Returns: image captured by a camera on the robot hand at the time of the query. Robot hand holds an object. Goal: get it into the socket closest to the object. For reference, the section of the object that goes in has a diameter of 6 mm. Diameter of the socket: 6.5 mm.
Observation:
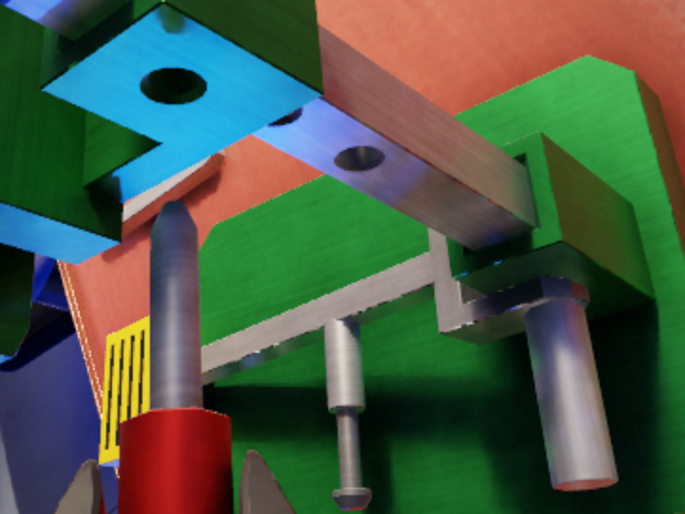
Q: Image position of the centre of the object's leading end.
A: (174, 204)

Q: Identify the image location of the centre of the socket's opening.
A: (173, 85)

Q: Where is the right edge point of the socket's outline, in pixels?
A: (200, 85)

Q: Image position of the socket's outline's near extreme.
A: (173, 69)

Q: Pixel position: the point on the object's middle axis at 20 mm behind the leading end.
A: (175, 350)

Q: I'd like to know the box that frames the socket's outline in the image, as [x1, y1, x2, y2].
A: [146, 70, 200, 99]

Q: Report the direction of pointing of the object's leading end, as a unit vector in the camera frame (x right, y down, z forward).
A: [-0.08, -0.84, 0.53]

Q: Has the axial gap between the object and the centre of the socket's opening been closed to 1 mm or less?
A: no

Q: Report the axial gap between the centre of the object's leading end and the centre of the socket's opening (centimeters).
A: 1.3 cm

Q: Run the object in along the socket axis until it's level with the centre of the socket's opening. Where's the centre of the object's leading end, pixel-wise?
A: (173, 116)

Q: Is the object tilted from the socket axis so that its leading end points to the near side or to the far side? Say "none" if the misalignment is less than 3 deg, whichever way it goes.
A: far side

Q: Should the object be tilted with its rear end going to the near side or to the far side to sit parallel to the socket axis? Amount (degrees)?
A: far side, 5 deg

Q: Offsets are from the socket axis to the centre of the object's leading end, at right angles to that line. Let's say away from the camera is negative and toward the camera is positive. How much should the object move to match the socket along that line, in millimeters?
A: +7 mm

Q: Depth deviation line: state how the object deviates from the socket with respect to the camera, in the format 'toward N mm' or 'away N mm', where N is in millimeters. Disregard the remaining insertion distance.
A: away 7 mm
